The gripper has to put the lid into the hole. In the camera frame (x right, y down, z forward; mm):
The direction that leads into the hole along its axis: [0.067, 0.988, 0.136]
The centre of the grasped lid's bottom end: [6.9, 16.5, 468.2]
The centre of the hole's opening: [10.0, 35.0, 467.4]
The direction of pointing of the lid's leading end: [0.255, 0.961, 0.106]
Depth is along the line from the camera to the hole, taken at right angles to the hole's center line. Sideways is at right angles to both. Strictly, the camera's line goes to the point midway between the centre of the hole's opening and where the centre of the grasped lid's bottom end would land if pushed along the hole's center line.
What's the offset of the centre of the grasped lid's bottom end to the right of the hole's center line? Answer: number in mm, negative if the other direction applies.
-1.9
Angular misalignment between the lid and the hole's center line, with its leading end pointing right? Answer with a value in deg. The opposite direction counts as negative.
11
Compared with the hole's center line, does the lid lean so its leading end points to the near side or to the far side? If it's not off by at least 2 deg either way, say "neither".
neither
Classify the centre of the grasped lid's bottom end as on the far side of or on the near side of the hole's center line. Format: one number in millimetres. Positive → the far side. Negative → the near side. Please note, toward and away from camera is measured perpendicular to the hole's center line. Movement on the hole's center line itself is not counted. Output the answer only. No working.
3.3
